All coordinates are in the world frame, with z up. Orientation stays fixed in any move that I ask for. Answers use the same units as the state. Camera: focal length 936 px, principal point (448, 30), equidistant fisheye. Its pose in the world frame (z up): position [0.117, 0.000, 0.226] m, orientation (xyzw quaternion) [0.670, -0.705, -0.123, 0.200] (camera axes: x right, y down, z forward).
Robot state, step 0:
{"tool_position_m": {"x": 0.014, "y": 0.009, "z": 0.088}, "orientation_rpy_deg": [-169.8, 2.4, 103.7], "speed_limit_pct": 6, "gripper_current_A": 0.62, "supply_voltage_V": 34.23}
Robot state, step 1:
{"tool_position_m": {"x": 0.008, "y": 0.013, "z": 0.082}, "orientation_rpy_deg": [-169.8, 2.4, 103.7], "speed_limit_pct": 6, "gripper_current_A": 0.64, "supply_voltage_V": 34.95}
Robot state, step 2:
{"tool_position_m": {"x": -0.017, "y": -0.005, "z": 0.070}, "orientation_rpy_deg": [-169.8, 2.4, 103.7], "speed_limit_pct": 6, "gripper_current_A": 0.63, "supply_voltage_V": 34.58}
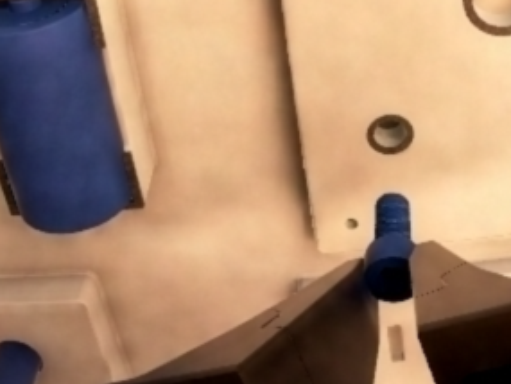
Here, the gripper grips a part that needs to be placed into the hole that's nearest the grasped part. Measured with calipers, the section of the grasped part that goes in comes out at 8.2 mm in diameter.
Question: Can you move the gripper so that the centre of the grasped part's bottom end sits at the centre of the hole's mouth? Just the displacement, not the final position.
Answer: {"x": -0.002, "y": -0.002, "z": -0.034}
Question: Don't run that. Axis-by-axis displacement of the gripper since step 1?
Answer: {"x": -0.025, "y": -0.018, "z": -0.012}
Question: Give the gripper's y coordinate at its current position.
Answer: -0.005 m
